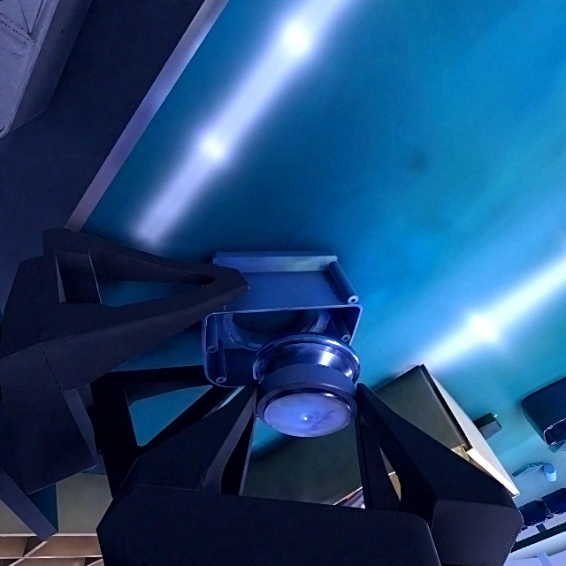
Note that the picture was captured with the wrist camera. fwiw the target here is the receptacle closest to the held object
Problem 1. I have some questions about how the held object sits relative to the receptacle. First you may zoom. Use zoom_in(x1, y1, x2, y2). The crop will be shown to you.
zoom_in(70, 200, 370, 500)
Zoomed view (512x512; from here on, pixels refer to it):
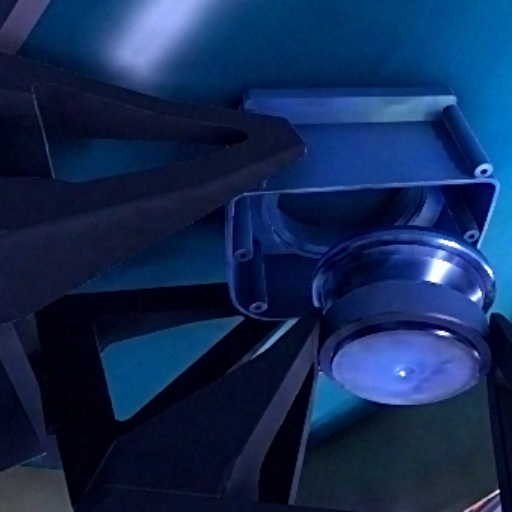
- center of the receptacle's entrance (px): (360, 256)
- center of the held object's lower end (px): (402, 285)
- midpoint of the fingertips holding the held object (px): (404, 329)
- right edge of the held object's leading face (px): (493, 275)
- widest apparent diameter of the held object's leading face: 180 px
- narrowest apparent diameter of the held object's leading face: 109 px
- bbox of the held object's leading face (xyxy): [313, 224, 493, 334]
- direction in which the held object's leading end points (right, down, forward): [0.02, -0.64, 0.77]
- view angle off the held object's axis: 54°
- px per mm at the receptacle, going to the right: 3.3
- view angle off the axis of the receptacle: 52°
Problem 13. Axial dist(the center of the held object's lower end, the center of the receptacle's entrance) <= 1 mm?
no
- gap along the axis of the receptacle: 0.0129 m
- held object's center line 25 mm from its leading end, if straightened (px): (427, 364)
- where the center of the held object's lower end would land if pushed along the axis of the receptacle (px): (391, 251)
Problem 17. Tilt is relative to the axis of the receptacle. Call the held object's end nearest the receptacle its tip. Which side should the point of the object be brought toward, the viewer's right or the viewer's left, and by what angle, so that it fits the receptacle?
The viewer's left, 13°
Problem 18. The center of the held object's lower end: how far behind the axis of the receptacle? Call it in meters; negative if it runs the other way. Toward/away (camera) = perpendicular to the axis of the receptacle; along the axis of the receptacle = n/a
0.0019
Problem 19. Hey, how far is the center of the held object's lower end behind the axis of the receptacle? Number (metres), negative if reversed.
0.0019
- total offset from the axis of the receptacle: 0.0096 m
